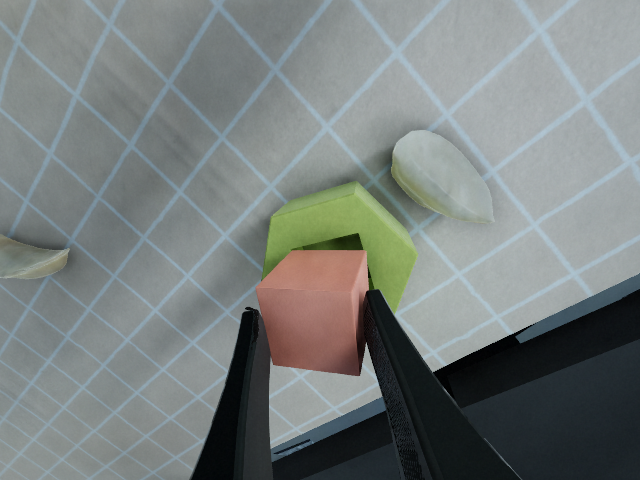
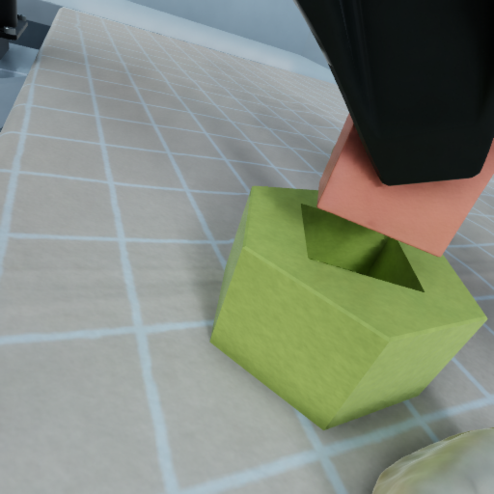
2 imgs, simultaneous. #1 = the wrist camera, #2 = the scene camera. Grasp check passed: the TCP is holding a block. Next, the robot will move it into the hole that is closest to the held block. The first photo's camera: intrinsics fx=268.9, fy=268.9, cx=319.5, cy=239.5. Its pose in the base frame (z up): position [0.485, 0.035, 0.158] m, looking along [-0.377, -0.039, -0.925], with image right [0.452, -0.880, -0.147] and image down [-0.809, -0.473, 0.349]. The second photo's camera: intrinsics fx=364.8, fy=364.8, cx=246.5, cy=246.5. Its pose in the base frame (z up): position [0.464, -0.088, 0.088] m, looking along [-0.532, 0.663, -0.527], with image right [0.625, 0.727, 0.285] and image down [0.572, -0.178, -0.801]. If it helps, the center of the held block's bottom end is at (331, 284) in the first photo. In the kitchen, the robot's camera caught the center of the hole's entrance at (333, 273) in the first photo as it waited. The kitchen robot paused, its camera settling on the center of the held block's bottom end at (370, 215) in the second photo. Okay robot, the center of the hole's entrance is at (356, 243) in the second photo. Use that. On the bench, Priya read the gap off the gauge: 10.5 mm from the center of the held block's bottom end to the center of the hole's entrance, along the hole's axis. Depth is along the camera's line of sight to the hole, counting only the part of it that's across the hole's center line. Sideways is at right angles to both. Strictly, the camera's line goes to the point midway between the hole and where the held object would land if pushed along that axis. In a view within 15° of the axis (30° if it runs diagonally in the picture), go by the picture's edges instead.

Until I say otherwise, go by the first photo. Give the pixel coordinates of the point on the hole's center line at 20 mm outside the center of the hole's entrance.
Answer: (328, 294)

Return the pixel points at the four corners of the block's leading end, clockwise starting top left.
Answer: (291, 249), (366, 249), (371, 318), (302, 313)

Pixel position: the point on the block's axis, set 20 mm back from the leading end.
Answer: (319, 308)

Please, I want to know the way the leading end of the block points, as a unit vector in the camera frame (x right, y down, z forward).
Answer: [0.28, -0.35, 0.89]

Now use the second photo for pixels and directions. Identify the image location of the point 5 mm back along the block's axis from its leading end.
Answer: (378, 200)

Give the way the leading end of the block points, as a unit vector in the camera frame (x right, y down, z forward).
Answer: [-0.32, 0.86, 0.40]

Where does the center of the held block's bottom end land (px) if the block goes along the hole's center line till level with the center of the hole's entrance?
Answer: (355, 243)

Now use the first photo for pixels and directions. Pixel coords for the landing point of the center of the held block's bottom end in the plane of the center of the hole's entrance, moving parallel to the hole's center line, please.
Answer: (333, 273)

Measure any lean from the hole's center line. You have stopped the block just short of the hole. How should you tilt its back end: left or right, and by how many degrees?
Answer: Right, 7.8°

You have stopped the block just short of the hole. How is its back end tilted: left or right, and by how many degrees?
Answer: Left, 7.8°

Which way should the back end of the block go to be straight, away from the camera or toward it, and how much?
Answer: Toward the camera, 1.9 degrees.

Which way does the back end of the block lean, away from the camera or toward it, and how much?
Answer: Away from the camera, 1.9 degrees.

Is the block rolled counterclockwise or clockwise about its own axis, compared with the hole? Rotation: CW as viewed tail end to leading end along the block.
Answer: Clockwise

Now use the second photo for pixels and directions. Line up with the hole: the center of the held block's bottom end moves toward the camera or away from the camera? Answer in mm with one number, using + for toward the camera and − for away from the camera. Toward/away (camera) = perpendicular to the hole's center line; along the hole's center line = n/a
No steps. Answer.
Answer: -0.3
